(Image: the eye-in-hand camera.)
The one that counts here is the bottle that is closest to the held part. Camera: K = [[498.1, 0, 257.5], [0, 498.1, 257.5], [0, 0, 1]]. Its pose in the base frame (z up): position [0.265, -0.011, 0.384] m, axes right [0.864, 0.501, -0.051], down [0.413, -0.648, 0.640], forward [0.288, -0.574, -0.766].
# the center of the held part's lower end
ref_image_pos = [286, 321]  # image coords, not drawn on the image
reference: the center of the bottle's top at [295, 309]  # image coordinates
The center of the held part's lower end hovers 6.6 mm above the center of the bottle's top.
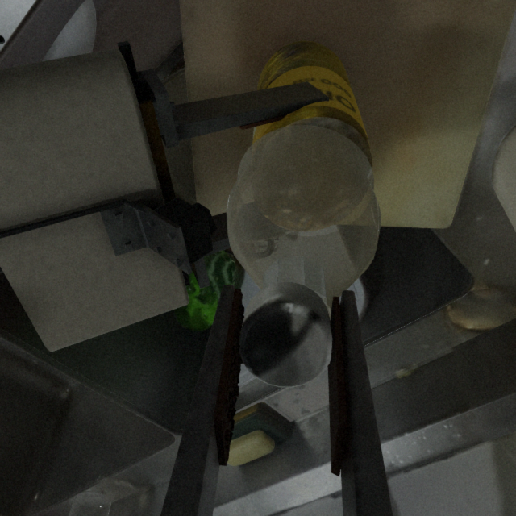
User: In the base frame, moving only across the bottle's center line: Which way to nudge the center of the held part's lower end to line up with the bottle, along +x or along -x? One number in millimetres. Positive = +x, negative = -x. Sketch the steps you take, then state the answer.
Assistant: Move right ≈ 3.0 mm, along [0.84, 0.54, 0.00]
Move to the far side ≈ 0.6 mm, along [0.54, -0.84, 0.00]
x: 3.0 × 0.84 + 0.6 × 0.54 = 2.8 mm
So: 2.8
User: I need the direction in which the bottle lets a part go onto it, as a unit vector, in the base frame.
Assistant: [0.00, 0.00, -1.00]
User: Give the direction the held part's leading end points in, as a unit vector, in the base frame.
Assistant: [0.21, -0.31, -0.93]
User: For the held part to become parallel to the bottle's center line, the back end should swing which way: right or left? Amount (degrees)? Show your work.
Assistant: Leading end at [286, 321]
20 mm back along its center line: [285, 349]
If it were straight, that would be at [286, 368]
The difference has a component of 0.6 px left
At about 3.17 px/mm, that's 0.6 / 3.17 = 0.2 mm
Its back end leans asin(0.2 / 20) = 1° that way, so its leading end points right
So: Right, 1°
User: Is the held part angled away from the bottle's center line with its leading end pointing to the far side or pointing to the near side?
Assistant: Far side
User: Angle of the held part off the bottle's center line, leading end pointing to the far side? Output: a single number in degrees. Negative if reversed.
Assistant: 22
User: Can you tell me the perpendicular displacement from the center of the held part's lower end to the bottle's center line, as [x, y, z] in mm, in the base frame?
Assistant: [2.8, 1.1, 0.0]
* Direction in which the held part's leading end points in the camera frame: [0.07, -0.31, 0.95]
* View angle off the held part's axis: 25°
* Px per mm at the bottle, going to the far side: 1.9
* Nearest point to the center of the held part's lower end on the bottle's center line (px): [295, 323]
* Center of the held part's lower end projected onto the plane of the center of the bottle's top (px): [286, 308]
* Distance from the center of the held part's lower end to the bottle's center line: 3.0 mm
